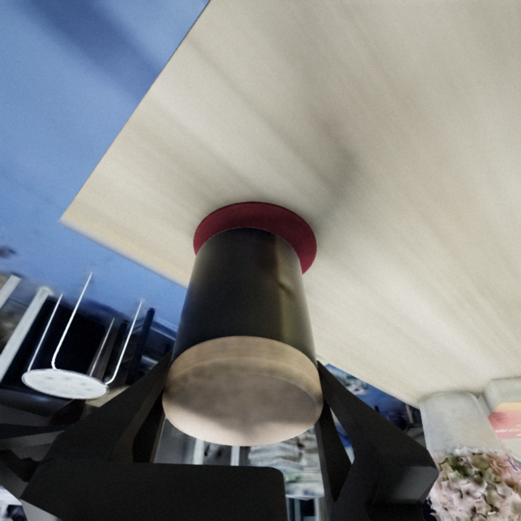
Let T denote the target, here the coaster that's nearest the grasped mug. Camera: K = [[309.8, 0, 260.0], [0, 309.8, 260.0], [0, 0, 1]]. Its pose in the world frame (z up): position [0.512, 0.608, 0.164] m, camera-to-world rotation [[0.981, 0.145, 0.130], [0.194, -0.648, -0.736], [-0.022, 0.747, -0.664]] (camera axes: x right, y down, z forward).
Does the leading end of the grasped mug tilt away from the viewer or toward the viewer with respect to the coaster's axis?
Away
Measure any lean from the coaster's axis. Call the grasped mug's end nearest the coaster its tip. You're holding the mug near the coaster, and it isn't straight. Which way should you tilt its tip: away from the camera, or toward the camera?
toward
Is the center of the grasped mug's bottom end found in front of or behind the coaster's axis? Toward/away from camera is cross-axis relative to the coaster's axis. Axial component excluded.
Behind
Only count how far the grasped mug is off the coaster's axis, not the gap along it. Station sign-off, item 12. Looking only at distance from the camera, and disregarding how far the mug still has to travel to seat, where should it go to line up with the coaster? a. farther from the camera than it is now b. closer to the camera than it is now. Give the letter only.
b
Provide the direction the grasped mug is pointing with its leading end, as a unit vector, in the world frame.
[0.00, -0.18, -0.98]
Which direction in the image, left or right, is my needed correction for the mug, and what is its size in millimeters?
Right, 5.0 mm
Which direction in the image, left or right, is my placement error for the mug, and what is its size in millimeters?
Left, 5.0 mm
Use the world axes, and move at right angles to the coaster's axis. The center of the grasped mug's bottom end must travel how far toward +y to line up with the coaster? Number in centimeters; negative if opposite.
0.64
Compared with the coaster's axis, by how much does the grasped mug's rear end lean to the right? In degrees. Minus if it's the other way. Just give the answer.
1.4
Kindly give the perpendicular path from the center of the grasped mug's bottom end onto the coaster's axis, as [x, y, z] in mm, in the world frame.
[4.2, 6.4, 0.0]
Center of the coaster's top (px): (255, 252)
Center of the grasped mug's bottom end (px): (247, 272)
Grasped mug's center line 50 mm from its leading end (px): (246, 325)
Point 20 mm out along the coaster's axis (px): (254, 272)
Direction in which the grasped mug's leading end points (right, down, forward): [-0.01, -0.62, 0.79]
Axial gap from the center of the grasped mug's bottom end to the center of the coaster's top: 1.52 cm
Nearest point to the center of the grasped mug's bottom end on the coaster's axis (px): (254, 267)
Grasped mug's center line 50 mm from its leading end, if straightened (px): (243, 333)
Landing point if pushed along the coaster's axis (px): (248, 257)
